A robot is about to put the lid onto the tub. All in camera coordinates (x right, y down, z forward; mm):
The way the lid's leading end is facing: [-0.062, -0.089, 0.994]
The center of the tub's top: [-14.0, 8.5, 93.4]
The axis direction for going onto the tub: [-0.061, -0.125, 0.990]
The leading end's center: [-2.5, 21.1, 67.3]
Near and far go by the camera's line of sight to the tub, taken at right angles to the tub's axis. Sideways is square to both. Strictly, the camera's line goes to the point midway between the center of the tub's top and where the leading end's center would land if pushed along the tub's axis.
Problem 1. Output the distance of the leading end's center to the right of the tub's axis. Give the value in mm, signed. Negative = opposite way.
11
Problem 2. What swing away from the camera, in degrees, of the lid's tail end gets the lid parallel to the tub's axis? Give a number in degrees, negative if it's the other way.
2.1
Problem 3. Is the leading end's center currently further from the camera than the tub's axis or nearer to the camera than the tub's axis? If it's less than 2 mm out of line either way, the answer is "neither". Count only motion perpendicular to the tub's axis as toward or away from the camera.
further
